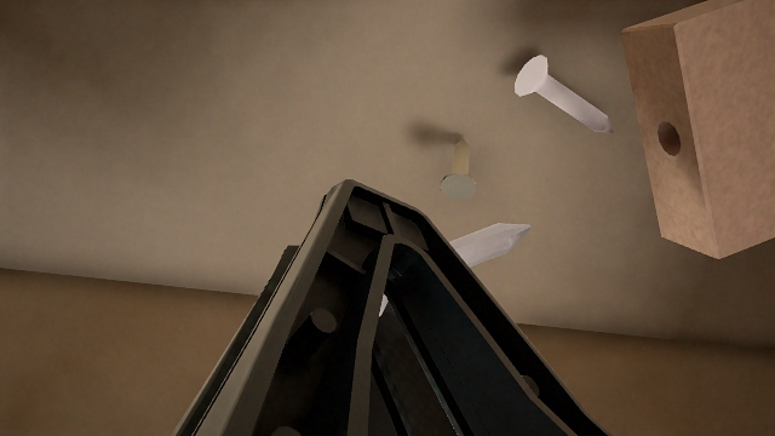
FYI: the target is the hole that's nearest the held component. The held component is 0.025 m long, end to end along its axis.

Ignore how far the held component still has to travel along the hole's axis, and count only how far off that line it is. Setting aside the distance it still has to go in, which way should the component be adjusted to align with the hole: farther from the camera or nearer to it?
Nearer
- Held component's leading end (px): (530, 227)
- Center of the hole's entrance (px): (669, 138)
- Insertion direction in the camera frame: [0.93, -0.34, 0.12]
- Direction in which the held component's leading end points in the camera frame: [0.93, -0.35, 0.11]
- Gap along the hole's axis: 21.1 mm
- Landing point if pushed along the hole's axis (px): (660, 178)
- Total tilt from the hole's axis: 1 degree
